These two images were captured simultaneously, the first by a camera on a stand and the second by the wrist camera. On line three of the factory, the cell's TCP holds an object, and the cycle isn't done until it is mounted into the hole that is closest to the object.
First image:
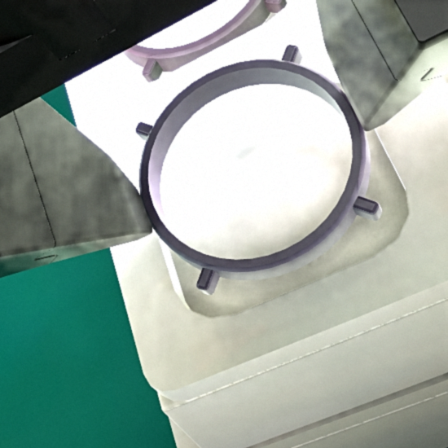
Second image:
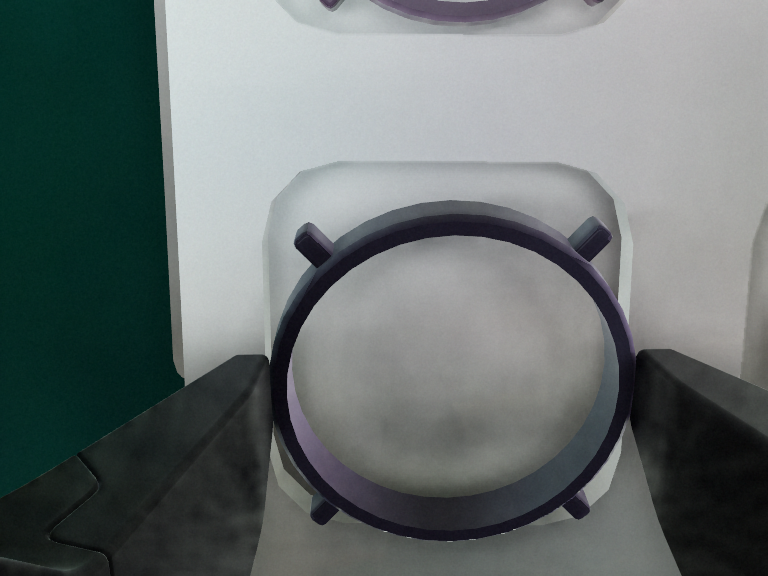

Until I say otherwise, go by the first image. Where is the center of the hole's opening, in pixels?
(263, 185)

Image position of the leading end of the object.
(254, 174)

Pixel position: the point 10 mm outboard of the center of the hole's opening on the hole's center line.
(247, 161)

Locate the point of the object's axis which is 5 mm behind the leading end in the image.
(248, 165)

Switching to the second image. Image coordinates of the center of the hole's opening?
(445, 347)

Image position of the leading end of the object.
(448, 366)

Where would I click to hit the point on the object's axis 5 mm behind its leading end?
(451, 383)

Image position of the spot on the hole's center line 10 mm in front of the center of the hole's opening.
(450, 367)

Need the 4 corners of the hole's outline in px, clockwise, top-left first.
(259, 157), (639, 160), (617, 527), (266, 523)

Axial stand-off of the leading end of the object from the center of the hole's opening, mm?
6.0 mm

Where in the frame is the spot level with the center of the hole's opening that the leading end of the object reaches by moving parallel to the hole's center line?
(445, 354)

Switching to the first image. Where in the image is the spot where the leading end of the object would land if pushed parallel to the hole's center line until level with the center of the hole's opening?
(264, 188)

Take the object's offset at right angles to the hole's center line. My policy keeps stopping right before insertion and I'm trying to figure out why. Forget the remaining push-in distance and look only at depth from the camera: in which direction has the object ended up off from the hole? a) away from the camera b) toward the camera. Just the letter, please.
b

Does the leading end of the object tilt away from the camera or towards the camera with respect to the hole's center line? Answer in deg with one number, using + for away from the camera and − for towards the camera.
11
